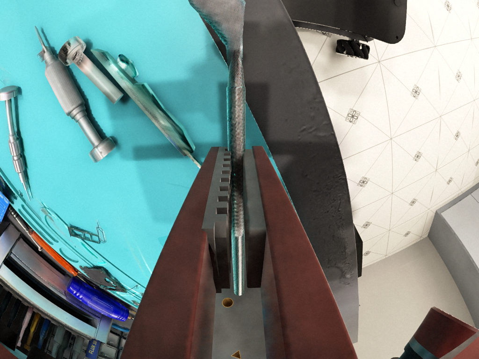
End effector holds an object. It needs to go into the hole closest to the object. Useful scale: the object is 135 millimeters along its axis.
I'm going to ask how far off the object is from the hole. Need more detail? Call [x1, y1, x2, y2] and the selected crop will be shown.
[180, 250, 280, 350]
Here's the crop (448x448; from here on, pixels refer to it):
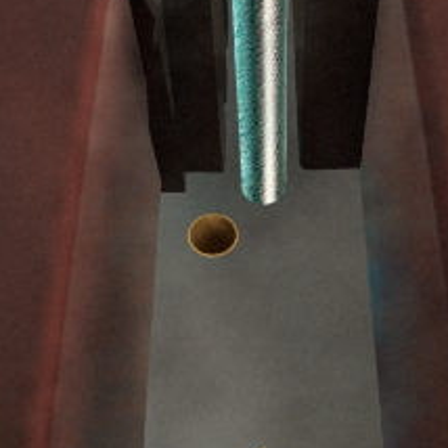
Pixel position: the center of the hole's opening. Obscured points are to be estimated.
[213, 235]
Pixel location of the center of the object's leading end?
[263, 189]
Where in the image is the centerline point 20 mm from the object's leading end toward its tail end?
[262, 93]
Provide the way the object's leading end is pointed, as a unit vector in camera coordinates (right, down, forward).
[0.01, 0.88, 0.47]
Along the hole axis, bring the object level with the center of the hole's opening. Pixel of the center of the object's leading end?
[266, 234]
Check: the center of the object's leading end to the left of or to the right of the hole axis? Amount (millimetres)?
7.1 mm right
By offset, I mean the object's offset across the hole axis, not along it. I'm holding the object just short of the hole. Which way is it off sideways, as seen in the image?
Right.
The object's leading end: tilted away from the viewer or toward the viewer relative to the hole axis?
Toward
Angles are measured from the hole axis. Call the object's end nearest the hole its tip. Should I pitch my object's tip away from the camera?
Yes.
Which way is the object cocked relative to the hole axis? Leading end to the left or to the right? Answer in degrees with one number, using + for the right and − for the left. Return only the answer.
-1
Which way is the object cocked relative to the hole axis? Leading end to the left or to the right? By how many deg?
1 deg left
